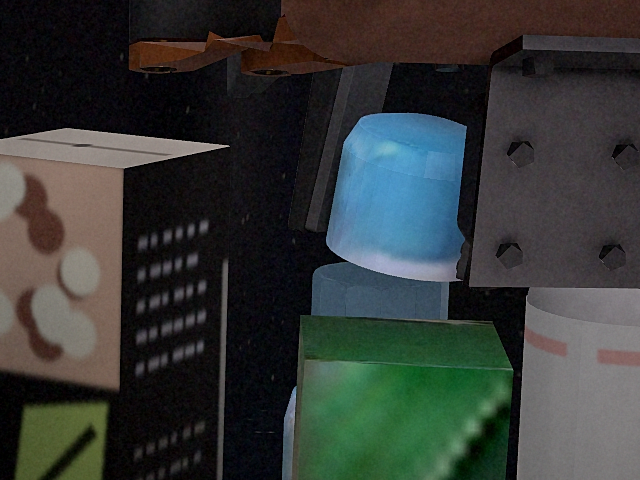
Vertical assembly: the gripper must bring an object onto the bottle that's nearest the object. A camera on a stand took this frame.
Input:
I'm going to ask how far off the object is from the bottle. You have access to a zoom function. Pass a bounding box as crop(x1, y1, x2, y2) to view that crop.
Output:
crop(320, 60, 590, 330)
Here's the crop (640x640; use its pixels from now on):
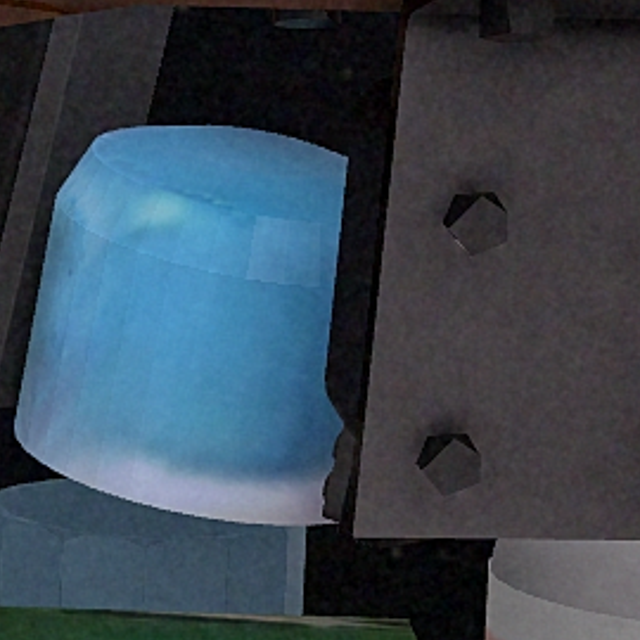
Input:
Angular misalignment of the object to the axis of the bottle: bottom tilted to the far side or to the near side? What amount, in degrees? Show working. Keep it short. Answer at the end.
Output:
If it were straight, the object would be seen about 79° from end-on
It's seen about 73° from end-on
Its rear end leans 79 - 73 = 6° to the near side, so its bottom points to the far side
Answer: Far side, 6 deg
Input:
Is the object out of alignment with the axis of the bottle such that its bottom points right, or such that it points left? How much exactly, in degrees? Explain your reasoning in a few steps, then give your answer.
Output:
Bottom at (202,458)
30 mm back along its center line: (254,175)
If it were straight, that would be at (214,164)
The difference has a component of 40.1 px right
At about 10.02 px/mm, that's 40.1 / 10.02 = 4.0 mm
Its rear end leans asin(4.0 / 30) = 8° that way, so its bottom points left
Answer: Left, 8 deg
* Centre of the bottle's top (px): (145,506)
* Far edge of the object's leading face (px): (206,404)
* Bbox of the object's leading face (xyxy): [14, 395, 390, 525]
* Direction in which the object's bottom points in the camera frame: [-0.16, 0.94, 0.29]
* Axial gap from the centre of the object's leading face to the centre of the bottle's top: 5.8 mm
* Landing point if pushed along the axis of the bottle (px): (199,514)
